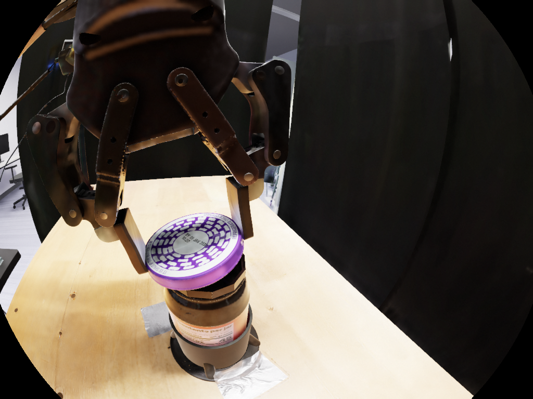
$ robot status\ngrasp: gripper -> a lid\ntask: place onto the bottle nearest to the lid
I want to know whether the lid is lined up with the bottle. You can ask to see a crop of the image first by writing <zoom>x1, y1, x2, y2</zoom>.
<zoom>110, 150, 290, 330</zoom>
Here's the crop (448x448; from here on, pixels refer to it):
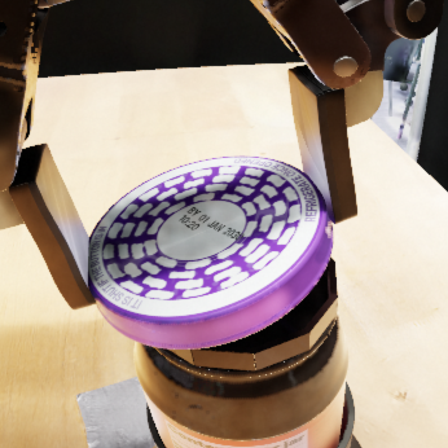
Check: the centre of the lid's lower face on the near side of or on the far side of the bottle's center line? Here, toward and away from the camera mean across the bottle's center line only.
Near side
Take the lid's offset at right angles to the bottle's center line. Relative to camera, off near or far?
Near
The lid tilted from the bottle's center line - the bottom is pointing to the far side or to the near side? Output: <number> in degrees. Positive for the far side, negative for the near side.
+1
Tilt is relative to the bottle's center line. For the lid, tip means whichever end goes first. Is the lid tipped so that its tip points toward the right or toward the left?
Its tip points toward the right.
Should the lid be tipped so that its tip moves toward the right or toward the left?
Its tip should move toward the left.
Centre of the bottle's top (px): x=235, y=273
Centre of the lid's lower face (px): x=208, y=248
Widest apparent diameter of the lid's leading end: 249 px
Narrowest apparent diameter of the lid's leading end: 162 px
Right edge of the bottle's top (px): x=336, y=264
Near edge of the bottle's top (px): x=246, y=354
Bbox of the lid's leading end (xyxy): [93, 177, 333, 350]
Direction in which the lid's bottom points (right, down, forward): [0.08, 0.88, 0.47]
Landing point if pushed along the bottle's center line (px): x=212, y=285
